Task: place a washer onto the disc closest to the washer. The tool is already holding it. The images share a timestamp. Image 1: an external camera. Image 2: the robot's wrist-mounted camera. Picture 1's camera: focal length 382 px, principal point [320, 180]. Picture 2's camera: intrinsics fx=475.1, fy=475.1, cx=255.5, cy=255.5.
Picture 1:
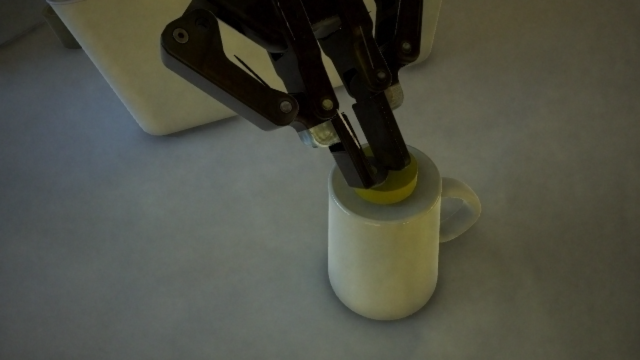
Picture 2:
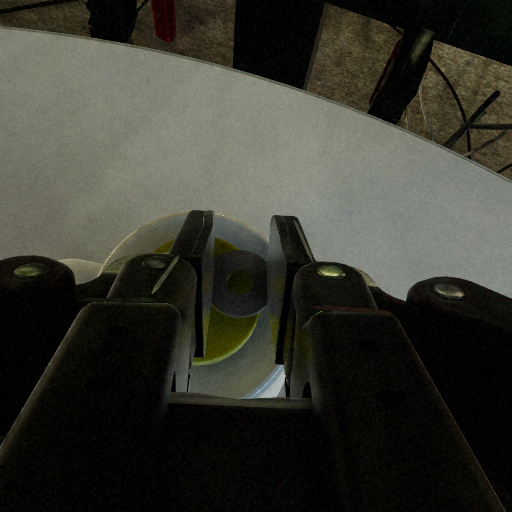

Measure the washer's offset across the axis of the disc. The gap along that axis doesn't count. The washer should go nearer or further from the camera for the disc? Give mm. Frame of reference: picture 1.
Further, 9.2 mm.
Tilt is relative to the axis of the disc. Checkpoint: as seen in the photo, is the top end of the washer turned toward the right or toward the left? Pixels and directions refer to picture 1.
right
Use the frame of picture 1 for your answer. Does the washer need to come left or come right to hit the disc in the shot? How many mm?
Right, 7.4 mm
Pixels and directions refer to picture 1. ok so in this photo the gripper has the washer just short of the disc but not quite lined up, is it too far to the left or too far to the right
too far to the left
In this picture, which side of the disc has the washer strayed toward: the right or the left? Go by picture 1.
It has strayed toward the left.
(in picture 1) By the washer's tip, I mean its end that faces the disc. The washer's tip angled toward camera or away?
away
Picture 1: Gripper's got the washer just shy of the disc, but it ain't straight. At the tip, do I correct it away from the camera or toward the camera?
Toward
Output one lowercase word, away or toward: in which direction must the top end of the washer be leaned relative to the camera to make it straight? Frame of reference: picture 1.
away
